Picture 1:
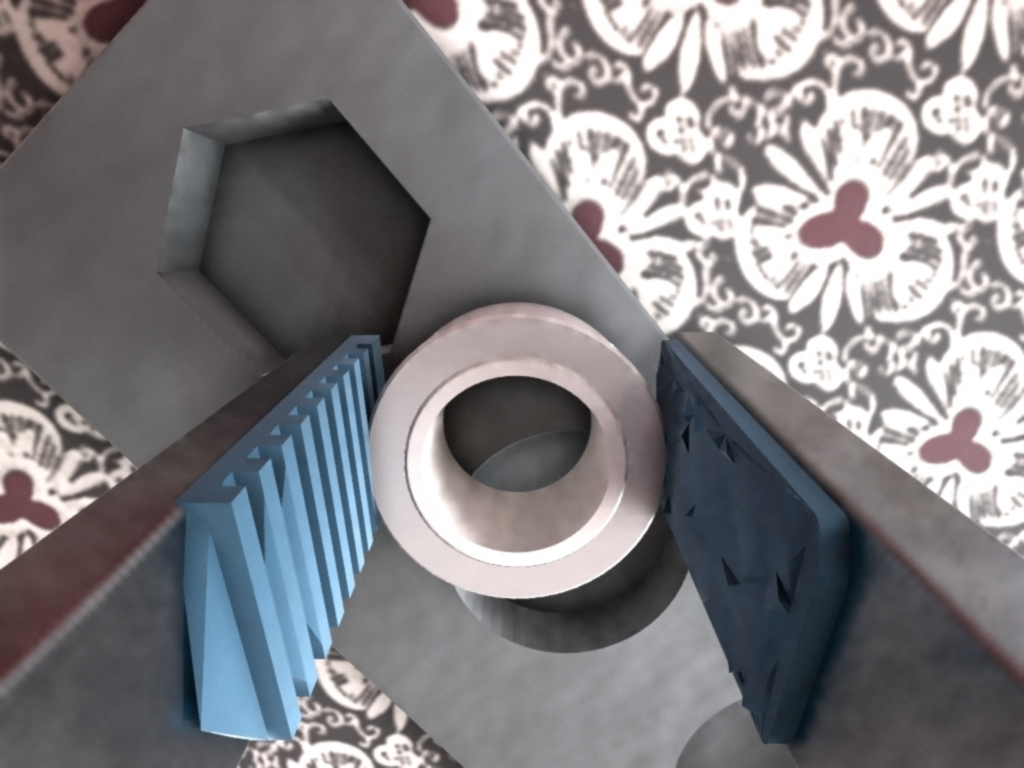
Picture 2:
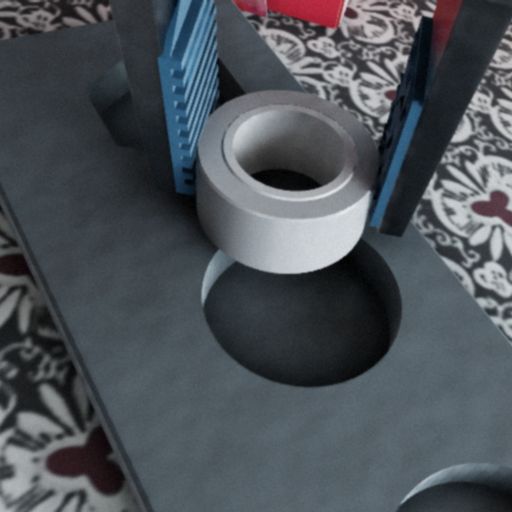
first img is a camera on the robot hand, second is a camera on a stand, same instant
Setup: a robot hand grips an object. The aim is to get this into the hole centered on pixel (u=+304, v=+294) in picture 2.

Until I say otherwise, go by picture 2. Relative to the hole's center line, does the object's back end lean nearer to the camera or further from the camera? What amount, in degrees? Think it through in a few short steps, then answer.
If it were straight, the object would be seen about 41° from end-on
It's seen about 41° from end-on
Its back end leans 41 - 41 = 0°
=> 0°
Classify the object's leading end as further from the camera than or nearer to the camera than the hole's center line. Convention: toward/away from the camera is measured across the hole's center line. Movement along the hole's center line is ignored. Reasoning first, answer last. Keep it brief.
Picture 2: leading end at (282, 206), hole at (304, 294)
Picture 1: leading end at (517, 423), hole at (569, 547)
Let g be the gap along the axis, d the offset away from picture 2's camera, and s the offset to the right in picture 2
s ≈ -8.7 mm
In picture 2 it looks 19.1 mm out along the axis: 0.56 g + 0.83 d + 0.04 s = 19.1
In picture 1 it looks -20.5 mm out along the axis: 0.52 g - 0.84 d + 0.16 s = -20.5
Solving: g = 0.5 mm, d = 23.1 mm
=> further
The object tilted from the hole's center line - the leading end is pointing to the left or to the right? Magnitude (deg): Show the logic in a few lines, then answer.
Leading end at (282, 206)
10 mm back along its center line: (286, 177)
If it were straight, that would be at (287, 177)
The difference has a component of 0.8 px to the left
At about 4.49 px/mm, that's 0.8 / 4.49 = 0.2 mm
Its back end leans asin(0.2 / 10) = 1° that way, so its leading end points to the right
=> right, 1°
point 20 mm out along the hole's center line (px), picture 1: (585, 625)
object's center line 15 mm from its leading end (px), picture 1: (516, 457)
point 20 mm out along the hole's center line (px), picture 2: (318, 238)
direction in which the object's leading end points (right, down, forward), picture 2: [-0.17, 0.58, 0.79]
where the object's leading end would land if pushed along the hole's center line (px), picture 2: (282, 207)
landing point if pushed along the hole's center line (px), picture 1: (517, 422)
